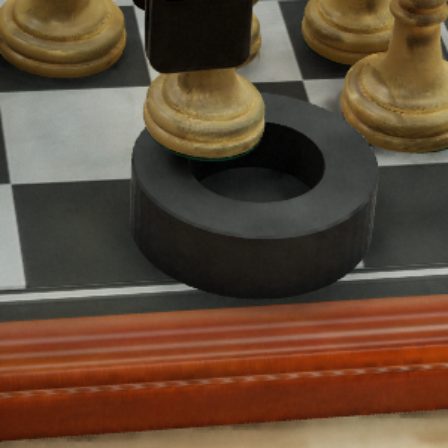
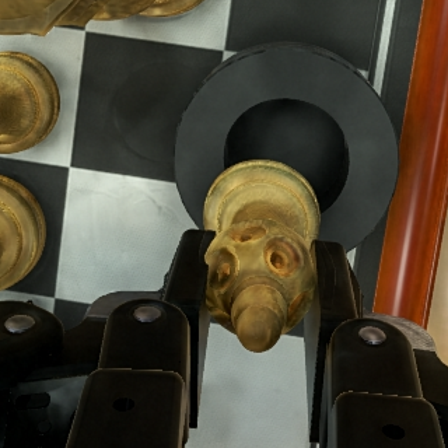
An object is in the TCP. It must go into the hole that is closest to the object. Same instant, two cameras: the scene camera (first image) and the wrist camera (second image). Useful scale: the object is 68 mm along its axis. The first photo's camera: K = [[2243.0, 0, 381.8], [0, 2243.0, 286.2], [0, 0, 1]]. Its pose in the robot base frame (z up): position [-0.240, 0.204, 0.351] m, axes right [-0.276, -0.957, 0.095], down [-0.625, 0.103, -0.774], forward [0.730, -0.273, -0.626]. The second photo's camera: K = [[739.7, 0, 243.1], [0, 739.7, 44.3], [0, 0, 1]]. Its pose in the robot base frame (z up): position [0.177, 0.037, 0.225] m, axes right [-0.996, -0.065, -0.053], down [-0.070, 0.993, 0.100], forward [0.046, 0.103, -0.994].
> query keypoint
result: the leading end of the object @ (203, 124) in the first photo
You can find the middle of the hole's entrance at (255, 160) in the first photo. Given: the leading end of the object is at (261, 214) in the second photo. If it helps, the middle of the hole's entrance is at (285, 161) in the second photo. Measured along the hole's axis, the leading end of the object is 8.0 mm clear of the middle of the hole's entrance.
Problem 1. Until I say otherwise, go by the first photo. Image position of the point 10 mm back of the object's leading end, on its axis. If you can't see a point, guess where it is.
(207, 89)
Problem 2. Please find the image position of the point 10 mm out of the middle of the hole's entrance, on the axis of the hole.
(258, 126)
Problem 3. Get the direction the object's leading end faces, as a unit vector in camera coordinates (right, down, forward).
[-0.15, 0.77, 0.62]
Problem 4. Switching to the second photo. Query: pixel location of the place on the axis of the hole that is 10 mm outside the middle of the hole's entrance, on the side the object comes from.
(285, 171)
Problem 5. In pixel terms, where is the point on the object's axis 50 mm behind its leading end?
(258, 292)
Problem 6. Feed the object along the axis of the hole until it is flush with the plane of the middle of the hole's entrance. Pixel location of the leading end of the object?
(262, 204)
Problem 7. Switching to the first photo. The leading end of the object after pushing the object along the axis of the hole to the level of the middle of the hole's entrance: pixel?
(201, 152)
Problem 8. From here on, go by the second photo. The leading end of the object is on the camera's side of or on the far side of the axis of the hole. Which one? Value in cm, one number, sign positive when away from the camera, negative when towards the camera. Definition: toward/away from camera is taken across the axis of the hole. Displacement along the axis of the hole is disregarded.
+1.18
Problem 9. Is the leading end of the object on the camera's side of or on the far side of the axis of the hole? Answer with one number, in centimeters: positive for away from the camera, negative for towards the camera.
+1.18
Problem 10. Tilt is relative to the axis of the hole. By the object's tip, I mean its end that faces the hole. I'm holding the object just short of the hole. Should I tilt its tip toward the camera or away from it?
Toward the camera.
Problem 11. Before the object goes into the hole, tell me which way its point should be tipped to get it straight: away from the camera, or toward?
Toward
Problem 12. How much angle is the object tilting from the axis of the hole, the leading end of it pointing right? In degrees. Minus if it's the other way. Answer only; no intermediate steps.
-1
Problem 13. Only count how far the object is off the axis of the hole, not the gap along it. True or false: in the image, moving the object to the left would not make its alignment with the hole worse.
False
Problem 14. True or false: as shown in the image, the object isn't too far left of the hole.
False
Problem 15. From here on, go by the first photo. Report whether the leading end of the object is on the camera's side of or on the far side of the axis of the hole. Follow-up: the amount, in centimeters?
Far side, 0.19 cm
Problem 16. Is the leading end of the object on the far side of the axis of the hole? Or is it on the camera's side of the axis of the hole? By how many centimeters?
Far side, 0.19 cm
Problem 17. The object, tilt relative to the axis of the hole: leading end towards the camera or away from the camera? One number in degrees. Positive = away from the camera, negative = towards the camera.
0
